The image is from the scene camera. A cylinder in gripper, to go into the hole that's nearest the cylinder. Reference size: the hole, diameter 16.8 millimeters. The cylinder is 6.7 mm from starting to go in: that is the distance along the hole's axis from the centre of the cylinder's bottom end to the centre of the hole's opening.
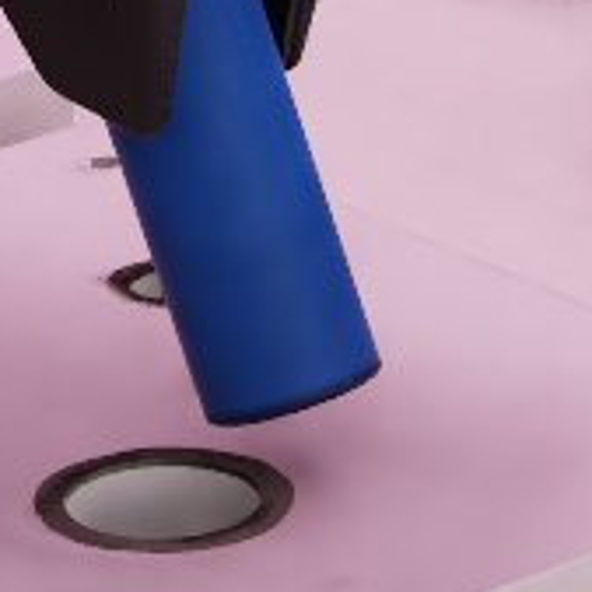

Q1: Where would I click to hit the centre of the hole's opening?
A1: [162, 498]
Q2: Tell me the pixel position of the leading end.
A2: [295, 397]
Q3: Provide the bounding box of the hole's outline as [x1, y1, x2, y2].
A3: [64, 458, 260, 538]
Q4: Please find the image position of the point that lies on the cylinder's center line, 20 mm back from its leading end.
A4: [222, 179]
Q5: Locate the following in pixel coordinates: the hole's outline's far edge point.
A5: [161, 458]
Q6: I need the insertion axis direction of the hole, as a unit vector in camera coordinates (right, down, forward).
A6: [0.06, 0.94, 0.34]
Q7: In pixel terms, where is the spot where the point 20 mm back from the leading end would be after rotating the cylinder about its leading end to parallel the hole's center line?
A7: [288, 181]
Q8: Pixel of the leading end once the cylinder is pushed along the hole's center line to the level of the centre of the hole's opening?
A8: [298, 469]
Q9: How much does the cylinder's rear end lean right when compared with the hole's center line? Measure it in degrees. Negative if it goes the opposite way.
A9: -16
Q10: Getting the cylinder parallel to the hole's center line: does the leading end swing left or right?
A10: left
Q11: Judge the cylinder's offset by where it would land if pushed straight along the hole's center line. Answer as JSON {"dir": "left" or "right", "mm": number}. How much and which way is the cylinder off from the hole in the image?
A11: {"dir": "right", "mm": 11.8}
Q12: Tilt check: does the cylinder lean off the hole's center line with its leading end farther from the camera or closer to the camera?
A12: closer
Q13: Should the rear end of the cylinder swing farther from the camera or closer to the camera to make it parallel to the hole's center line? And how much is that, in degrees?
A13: 13° closer
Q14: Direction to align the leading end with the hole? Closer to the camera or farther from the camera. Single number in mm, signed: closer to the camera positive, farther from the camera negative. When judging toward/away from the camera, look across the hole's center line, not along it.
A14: 5.2
